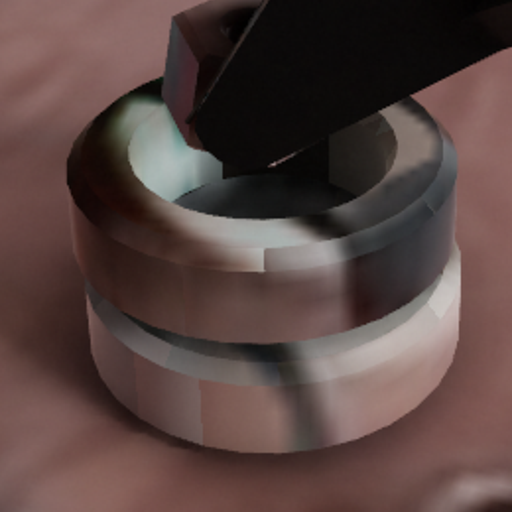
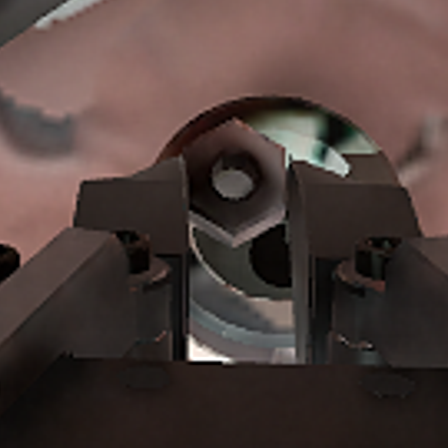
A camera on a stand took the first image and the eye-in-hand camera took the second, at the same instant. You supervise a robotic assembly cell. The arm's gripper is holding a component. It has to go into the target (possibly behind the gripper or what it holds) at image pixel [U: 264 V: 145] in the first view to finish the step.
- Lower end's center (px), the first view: (245, 122)
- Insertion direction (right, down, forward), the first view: [-0.03, 0.84, 0.53]
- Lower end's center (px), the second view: (232, 191)
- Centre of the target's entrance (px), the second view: (275, 213)
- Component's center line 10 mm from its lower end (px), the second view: (234, 175)
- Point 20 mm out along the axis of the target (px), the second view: (284, 155)
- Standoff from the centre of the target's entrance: 6 mm
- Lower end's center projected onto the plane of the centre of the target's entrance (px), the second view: (230, 209)
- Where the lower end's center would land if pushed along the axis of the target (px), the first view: (247, 180)

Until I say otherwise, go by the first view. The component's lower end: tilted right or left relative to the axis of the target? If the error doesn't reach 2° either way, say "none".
Left

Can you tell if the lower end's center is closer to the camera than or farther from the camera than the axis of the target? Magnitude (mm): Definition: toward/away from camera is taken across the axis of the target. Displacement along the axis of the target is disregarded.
Closer, 6 mm

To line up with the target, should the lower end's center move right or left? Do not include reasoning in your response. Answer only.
Right

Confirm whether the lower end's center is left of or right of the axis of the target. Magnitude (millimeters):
Left, 2 mm
